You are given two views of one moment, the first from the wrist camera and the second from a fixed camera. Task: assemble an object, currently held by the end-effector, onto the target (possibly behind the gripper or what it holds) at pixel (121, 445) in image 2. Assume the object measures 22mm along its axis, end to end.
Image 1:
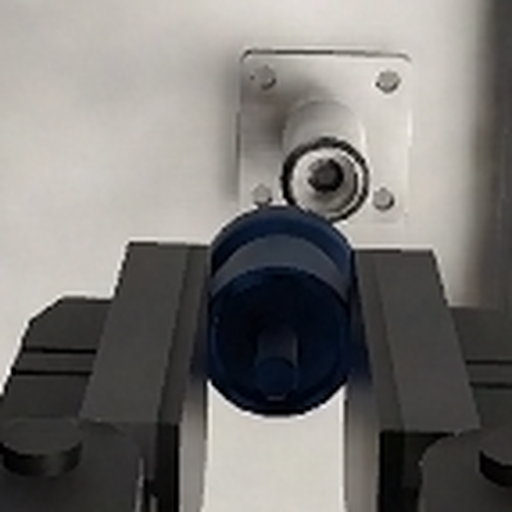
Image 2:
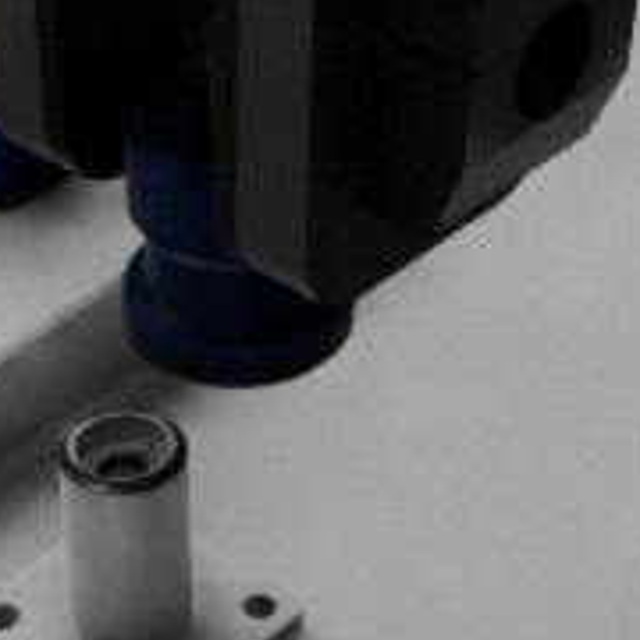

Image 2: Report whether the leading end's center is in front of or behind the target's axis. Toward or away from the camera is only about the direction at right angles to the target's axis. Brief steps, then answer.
Image 2: leading end at (237, 320), target at (121, 445)
Image 1: leading end at (280, 280), target at (325, 182)
Let g be the gap along the axis, d the offset away from image 2's camera, and s the offset to the right in image 2
s ≈ 7.6 mm
In image 2 it looks 7.3 mm out along the axis: 0.76 g + 0.65 d - 0.02 s = 7.3
In image 1 it looks -4.4 mm across the axis (right is positive): 0.66 d - 0.75 s = -4.4
Solving: g = 8.1 mm, d = 2.0 mm
So: behind
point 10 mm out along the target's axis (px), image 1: (326, 215)
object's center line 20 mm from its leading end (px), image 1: (276, 369)
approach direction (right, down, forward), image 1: [0.00, -0.22, 0.98]
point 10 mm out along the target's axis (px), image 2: (114, 320)
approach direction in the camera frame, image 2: [0.04, 0.69, 0.72]
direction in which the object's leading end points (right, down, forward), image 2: [0.03, 0.69, 0.72]
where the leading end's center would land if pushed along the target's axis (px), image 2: (238, 420)
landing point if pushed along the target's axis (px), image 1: (281, 250)
